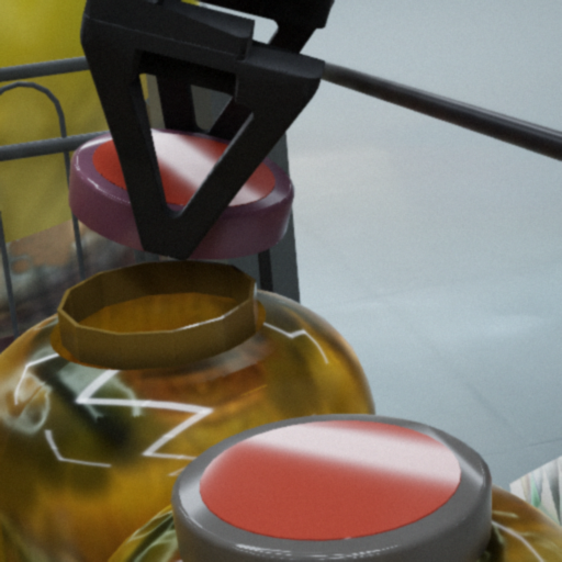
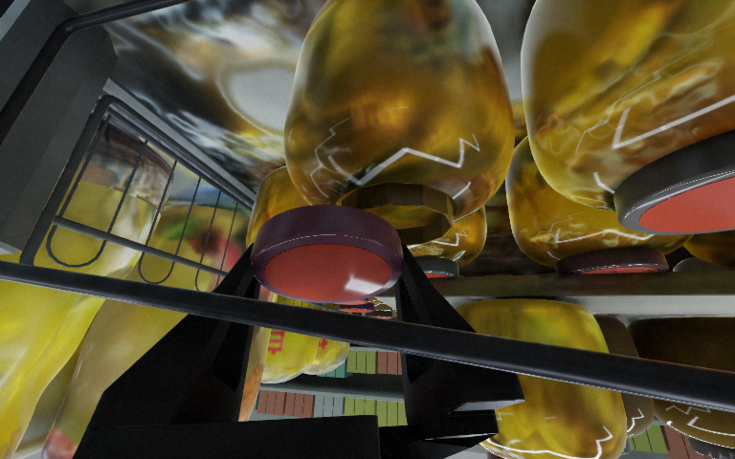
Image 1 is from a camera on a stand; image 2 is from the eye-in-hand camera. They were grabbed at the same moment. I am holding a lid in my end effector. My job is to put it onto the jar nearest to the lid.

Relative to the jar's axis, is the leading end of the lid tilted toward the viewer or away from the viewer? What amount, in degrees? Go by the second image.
away, 14 degrees

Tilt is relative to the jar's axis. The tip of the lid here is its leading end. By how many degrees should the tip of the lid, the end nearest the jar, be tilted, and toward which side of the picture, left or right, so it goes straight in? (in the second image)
5° to the right

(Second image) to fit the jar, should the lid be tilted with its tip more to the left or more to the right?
right

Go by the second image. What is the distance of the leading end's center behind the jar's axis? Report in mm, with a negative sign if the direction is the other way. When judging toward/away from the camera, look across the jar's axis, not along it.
-6.0

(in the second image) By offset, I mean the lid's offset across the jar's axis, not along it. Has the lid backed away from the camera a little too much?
No

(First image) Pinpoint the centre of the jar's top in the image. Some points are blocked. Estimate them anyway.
(157, 294)

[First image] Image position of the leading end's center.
(178, 210)

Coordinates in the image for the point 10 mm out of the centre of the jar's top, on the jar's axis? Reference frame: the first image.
(154, 264)

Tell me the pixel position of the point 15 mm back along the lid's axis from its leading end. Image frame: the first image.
(184, 168)

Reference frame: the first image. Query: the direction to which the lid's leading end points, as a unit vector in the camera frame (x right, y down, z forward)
[-0.16, 0.89, 0.43]

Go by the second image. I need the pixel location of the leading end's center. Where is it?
(330, 250)

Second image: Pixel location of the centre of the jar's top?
(395, 229)

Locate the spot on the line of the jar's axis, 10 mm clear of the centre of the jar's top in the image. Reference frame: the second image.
(395, 246)

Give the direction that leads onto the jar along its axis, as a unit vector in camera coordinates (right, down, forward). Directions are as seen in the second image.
[0.03, -0.93, 0.37]

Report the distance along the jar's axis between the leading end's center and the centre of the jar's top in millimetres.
15.7 mm

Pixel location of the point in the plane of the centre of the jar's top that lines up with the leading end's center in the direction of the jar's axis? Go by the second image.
(332, 222)

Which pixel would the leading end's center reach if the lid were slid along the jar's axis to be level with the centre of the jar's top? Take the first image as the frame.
(183, 255)

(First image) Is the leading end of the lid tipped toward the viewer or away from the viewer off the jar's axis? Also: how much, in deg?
away, 6 degrees

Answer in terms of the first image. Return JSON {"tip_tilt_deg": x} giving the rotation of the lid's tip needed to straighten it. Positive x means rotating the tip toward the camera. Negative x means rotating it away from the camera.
{"tip_tilt_deg": 6}

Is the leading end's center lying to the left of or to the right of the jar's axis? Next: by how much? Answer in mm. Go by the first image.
right, 9.6 mm
